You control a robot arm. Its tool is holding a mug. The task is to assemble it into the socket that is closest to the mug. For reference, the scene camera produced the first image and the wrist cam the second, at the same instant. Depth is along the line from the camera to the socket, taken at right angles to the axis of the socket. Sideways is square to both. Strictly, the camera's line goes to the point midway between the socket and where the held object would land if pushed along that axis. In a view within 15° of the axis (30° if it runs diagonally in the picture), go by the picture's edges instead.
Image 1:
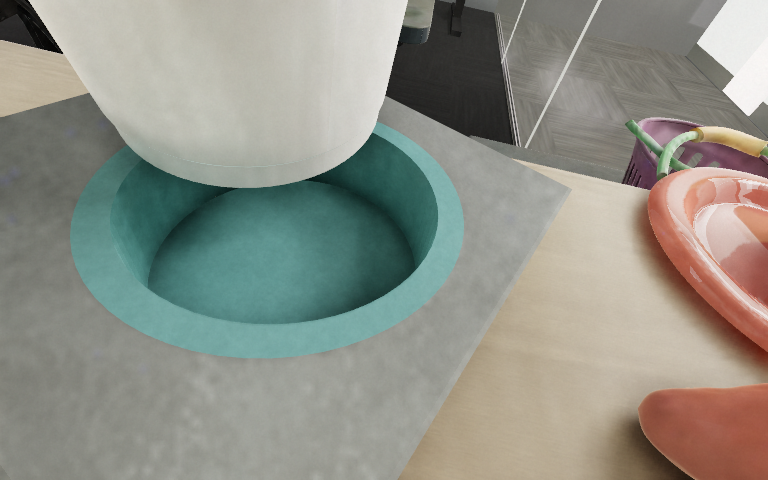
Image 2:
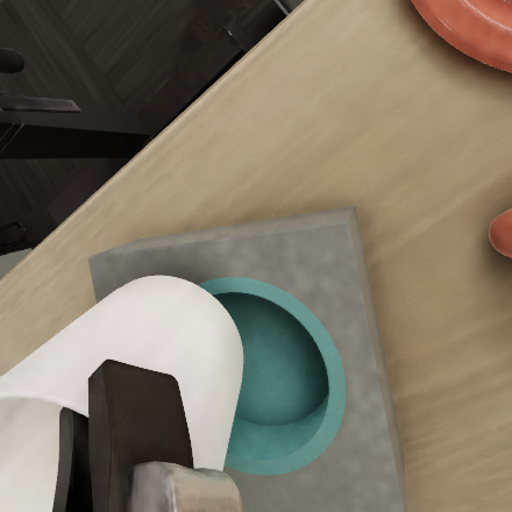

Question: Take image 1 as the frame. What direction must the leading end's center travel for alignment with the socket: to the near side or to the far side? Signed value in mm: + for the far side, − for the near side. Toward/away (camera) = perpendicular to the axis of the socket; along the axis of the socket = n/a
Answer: -31
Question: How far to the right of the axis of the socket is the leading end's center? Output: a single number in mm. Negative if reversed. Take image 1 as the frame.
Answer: -6
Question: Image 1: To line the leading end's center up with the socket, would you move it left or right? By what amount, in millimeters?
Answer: 6 mm right
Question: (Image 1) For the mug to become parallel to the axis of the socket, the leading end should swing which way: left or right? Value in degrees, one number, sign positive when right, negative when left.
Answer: -2
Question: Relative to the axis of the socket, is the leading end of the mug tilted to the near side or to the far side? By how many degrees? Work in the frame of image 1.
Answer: 9° to the far side
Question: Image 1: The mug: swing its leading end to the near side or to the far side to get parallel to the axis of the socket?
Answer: near side
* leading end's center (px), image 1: (255, 94)
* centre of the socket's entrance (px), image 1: (290, 191)
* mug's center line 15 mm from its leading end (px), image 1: (247, 38)
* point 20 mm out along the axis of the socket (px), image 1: (287, 111)
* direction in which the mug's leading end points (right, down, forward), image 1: [-0.15, 0.54, 0.83]
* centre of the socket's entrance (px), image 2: (242, 376)
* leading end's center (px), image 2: (167, 348)
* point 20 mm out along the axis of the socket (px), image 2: (226, 402)
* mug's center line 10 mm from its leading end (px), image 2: (159, 362)
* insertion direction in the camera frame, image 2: [0.39, -0.08, 0.92]
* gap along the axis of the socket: 7 mm
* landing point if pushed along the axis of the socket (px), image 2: (175, 342)
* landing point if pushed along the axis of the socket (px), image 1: (257, 118)
